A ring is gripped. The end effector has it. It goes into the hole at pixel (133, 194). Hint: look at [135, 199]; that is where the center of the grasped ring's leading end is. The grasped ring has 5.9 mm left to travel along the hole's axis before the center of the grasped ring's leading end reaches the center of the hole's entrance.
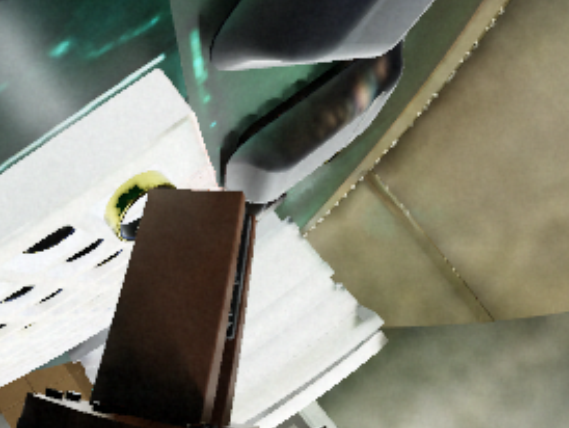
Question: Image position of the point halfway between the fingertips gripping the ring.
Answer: [204, 208]
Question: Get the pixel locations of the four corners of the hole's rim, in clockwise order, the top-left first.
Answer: [87, 209], [159, 160], [173, 180], [111, 223]
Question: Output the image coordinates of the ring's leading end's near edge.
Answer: [122, 182]
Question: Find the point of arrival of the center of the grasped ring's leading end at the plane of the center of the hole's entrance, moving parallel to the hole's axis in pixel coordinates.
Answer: [125, 184]
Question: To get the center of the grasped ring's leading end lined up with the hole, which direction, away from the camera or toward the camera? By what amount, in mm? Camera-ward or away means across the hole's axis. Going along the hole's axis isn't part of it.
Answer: Can't tell exactly from this view: somewhere between 5 mm away and 15 mm away. I'd look again from closer, or from another side.
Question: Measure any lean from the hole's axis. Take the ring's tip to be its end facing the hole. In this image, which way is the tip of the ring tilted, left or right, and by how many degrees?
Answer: Left, 8 degrees
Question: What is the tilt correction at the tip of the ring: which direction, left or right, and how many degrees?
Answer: Right, 8°
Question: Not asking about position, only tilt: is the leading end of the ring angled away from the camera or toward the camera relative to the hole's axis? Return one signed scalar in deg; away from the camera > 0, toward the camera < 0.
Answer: 15
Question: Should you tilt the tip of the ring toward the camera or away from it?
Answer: toward
